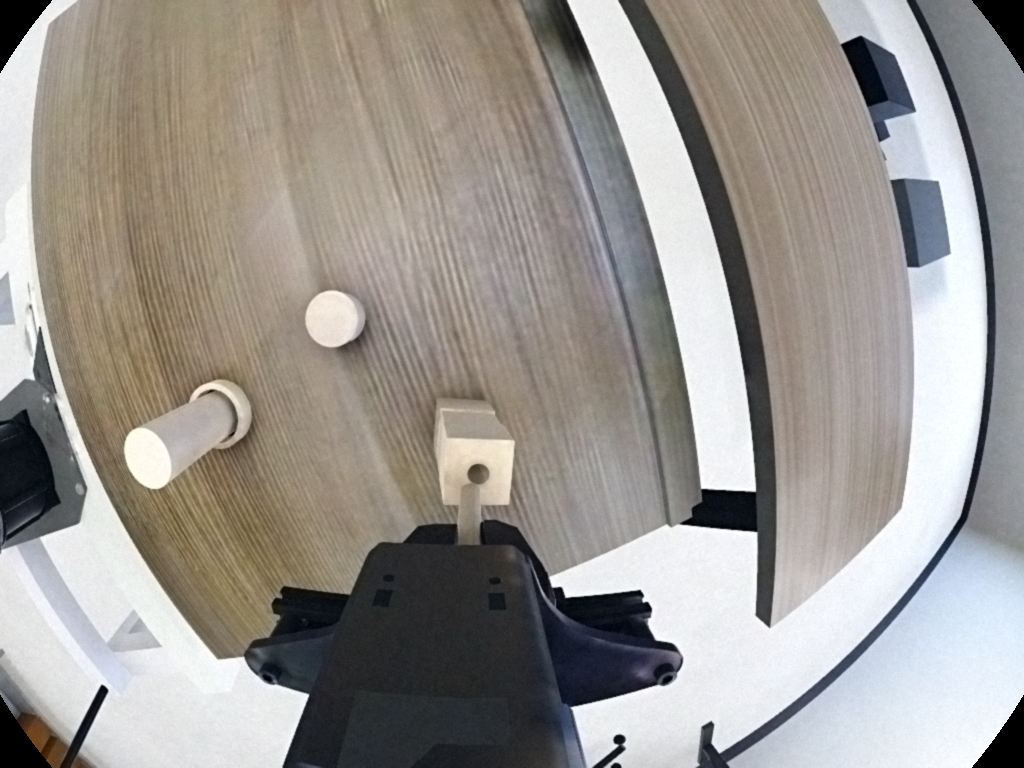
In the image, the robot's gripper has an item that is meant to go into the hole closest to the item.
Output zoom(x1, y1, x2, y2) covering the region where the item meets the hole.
zoom(430, 460, 530, 560)
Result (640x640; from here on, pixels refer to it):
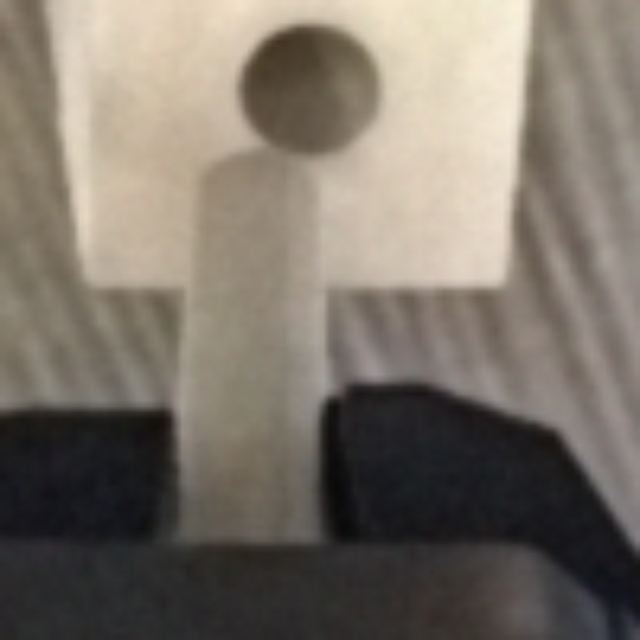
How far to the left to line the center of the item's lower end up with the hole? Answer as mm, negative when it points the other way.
-5.7
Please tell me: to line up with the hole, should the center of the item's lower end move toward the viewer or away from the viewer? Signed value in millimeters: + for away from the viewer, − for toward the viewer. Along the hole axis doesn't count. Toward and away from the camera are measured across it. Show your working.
Leading end at (257, 204), hole at (309, 92)
Gap along the axis ≈ 2.8 mm
Pushed straight in, it lands at (251, 186)
Its miss has a component of 70.4 px away from the viewer
Scale that way ≈ 13.7 px/mm
Offset = 70.4 / 13.7 = 5.1 mm
So: -5.1
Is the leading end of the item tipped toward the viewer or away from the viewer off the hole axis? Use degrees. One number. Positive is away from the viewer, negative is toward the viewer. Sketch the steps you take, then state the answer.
Leading end at (257, 204)
30 mm back along its center line: (252, 469)
If it were straight, that would be at (329, 428)
The difference has a component of 18.0 px away from the viewer
At about 15.33 px/mm, that's 18.0 / 15.33 = 1.2 mm
Its rear end leans asin(1.2 / 30) = 2° that way, so its leading end points toward the viewer
So: -2
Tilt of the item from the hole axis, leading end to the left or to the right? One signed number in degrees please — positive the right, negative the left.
9
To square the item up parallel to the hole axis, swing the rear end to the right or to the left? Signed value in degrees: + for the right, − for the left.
9
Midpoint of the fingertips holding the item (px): (252, 573)
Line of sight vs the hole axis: 24°
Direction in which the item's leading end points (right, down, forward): [-0.08, -0.26, 0.96]
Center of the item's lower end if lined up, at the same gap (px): (316, 108)
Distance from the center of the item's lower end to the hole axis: 7.7 mm
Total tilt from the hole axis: 10°
